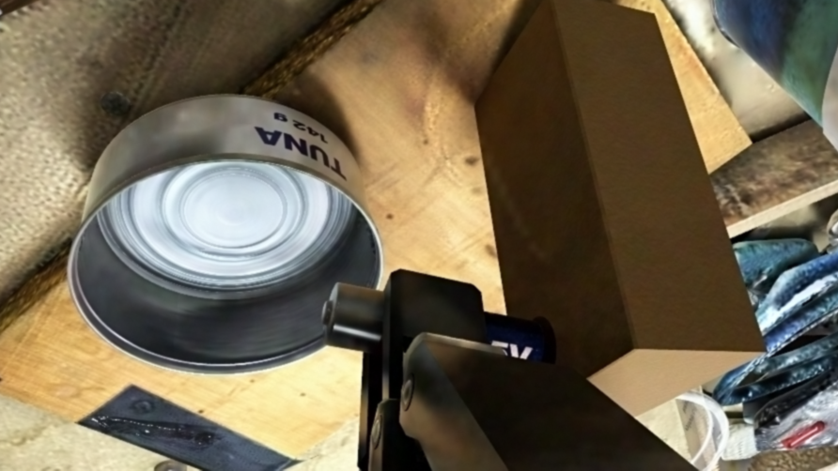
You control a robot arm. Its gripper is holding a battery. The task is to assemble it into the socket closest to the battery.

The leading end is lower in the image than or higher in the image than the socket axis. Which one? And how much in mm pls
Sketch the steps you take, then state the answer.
Leading end at x=532, y=350, socket at x=539, y=349
Gap along the axis ≈ 4.9 mm
Pushed straight in, it lands at x=550, y=351
Its miss has a component of 1.1 px down in the image
Scale that way ≈ 4.17 px/mm
Offset = 1.1 / 4.17 = 0.3 mm
=> 0.3 mm lower
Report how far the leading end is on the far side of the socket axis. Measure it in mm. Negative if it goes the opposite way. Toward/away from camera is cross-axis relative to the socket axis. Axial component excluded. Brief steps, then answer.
Leading end at x=532, y=350, socket at x=539, y=349
Gap along the axis ≈ 4.9 mm
Pushed straight in, it lands at x=550, y=351
Its miss has a component of 10.9 px closer to the camera
Scale that way ≈ 2.04 px/mm
Offset = 10.9 / 2.04 = 5.3 mm
=> -5.3
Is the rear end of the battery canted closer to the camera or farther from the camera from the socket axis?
farther
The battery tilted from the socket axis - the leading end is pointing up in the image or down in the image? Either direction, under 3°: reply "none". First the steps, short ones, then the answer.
Leading end at x=532, y=350
50 mm back along its center line: x=325, y=312
If it were straight, that would be at x=325, y=346
The difference has a component of 34.4 px up in the image
At about 4.69 px/mm, that's 34.4 / 4.69 = 7.3 mm
Its rear end leans asin(7.3 / 50) = 8° that way, so its leading end points down in the image
=> down
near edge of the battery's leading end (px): x=544, y=350
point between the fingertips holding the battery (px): x=421, y=310
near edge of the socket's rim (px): x=556, y=350
